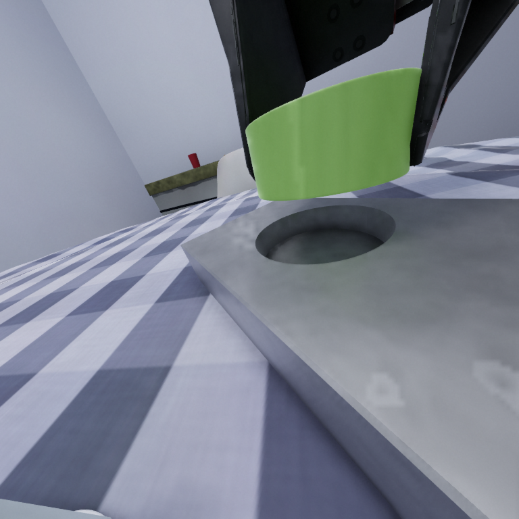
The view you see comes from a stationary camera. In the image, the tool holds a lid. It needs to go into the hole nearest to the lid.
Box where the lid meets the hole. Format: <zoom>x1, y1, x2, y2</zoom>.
<zoom>210, 30, 510, 330</zoom>
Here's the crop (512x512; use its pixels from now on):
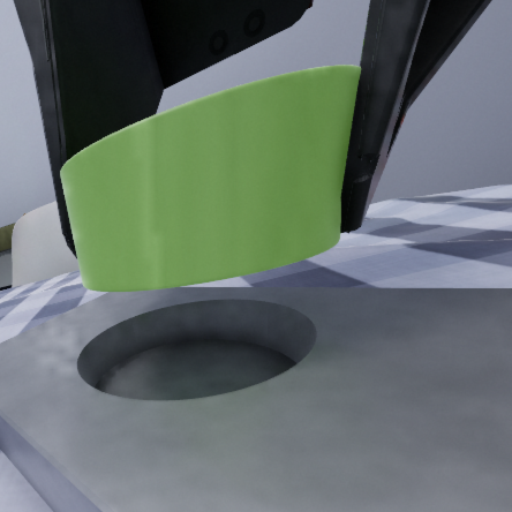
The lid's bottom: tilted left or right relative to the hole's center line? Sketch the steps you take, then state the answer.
Bottom at (193, 261)
20 mm back along its center line: (188, 149)
If it were straight, that would be at (183, 150)
The difference has a component of 5.2 px right
At about 5.91 px/mm, that's 5.2 / 5.91 = 0.9 mm
Its rear end leans asin(0.9 / 20) = 3° that way, so its bottom points left
Answer: Left
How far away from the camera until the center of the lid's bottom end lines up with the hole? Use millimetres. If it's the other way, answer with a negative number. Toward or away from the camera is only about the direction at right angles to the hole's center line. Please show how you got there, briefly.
Bottom at (193, 261), hole at (180, 338)
Gap along the axis ≈ 16.9 mm
Pushed straight in, it lands at (199, 332)
Its miss has a component of 2.9 px away from the camera
Scale that way ≈ 1.61 px/mm
Offset = 2.9 / 1.61 = 1.8 mm
Answer: -1.8
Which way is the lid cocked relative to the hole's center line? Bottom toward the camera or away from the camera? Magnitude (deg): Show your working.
If it were straight, the lid would be seen about 79° from end-on
It's seen about 82° from end-on
Its rear end leans 82 - 79 = 3° away from the camera, so its bottom points toward the camera
Answer: Toward, 3 degrees
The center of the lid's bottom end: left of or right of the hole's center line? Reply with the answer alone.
Right
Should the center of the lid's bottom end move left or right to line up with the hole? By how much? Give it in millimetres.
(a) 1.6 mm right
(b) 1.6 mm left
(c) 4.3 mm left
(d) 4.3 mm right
c
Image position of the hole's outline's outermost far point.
(179, 304)
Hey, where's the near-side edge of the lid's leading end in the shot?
(200, 284)
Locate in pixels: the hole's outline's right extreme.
(309, 319)
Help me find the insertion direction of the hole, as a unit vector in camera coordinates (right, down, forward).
[0.26, 0.83, 0.49]
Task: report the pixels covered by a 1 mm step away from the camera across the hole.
1.6
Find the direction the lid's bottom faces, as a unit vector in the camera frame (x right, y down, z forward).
[0.21, 0.86, 0.46]
